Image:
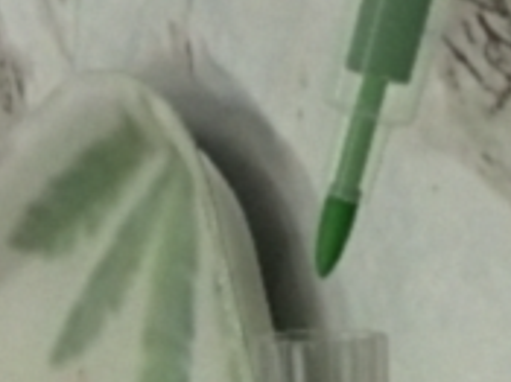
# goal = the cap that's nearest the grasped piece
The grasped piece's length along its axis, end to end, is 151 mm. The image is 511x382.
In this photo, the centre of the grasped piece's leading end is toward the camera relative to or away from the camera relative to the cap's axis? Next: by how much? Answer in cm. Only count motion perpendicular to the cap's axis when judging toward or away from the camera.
Unclear from this view: somewhere between 0.50 cm toward and 0.70 cm away. A closer look or another angle would help.
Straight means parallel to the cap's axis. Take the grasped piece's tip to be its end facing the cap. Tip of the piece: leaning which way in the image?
Left
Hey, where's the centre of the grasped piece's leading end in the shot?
(321, 278)
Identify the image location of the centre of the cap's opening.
(321, 336)
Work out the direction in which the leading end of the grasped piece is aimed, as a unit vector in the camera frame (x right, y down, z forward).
[-0.27, 0.96, 0.08]
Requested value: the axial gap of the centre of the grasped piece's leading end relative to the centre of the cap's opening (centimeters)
0.46 cm
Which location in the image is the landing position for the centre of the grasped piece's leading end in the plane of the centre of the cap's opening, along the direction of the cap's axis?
(323, 337)
